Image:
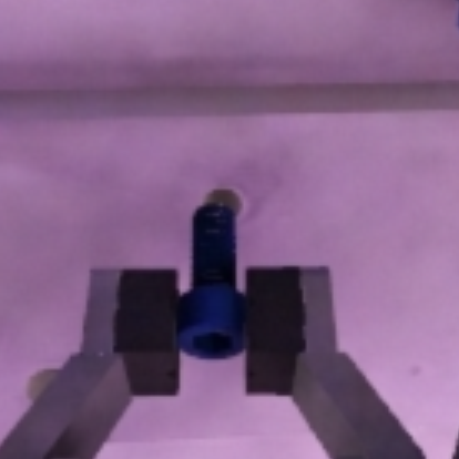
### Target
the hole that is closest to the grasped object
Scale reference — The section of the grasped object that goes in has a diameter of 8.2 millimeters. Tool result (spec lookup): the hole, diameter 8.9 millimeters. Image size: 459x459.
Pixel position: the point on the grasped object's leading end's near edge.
[212, 201]
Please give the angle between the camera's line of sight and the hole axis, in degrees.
35°
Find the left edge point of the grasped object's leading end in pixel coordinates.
[191, 215]
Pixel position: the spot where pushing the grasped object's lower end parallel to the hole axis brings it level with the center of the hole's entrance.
[209, 150]
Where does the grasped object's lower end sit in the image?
[213, 215]
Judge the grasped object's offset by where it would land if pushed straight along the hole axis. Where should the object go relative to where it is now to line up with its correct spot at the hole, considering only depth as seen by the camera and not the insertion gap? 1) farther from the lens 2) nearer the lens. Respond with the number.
1
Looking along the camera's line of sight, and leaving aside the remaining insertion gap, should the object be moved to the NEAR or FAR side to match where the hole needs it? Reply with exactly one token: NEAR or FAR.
FAR
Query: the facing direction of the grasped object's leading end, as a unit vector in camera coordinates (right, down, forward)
[-0.01, -0.79, 0.61]
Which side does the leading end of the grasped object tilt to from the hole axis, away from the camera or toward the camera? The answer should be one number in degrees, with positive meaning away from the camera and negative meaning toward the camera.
-15
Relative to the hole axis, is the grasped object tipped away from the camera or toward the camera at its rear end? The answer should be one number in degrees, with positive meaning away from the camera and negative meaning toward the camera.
15
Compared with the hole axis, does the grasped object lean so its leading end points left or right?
right
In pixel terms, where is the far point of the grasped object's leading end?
[215, 228]
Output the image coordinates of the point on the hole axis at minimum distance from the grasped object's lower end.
[228, 272]
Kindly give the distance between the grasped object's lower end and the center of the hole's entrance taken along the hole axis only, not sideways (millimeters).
24 mm
